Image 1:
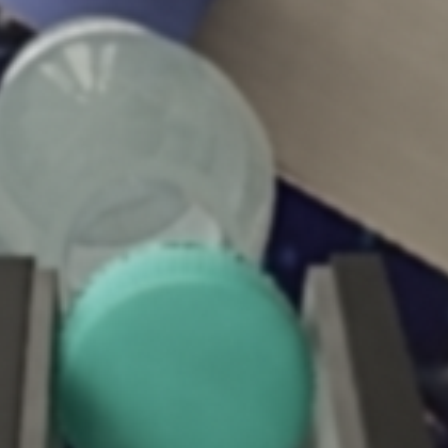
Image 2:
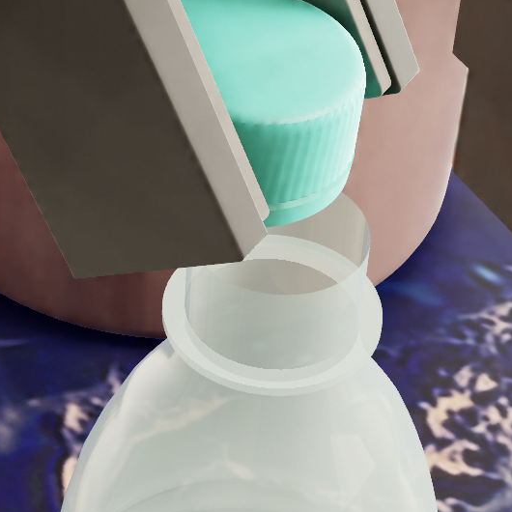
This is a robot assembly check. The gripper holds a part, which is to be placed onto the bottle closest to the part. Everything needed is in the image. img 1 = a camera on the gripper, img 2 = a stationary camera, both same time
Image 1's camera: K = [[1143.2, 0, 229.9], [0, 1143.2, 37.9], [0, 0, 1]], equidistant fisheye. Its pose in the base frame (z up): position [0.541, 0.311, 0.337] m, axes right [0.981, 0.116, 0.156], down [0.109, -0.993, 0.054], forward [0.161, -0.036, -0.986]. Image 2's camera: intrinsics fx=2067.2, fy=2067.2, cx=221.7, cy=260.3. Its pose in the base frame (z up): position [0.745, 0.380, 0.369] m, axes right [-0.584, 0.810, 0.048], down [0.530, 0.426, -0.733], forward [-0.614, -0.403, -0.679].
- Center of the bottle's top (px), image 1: (144, 257)
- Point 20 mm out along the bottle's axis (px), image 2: (282, 202)
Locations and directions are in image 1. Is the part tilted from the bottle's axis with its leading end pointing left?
No
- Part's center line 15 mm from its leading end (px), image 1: (186, 392)
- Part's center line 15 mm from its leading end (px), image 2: (244, 59)
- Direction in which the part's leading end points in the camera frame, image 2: [-0.14, 0.75, 0.65]
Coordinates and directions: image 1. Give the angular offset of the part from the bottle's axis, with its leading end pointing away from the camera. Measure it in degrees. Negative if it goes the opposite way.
+5
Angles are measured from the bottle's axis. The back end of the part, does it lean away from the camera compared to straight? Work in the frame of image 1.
No
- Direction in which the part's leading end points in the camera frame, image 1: [-0.09, 0.01, 1.00]
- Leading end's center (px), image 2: (228, 148)
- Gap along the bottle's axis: 28.0 mm
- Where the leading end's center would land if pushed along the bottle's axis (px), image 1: (160, 302)
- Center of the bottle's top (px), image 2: (272, 306)
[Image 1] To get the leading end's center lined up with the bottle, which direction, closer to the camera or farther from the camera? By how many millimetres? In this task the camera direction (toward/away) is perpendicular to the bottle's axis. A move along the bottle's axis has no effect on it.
Closer, 7.9 mm
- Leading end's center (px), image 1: (181, 359)
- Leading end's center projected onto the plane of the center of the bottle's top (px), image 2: (219, 297)
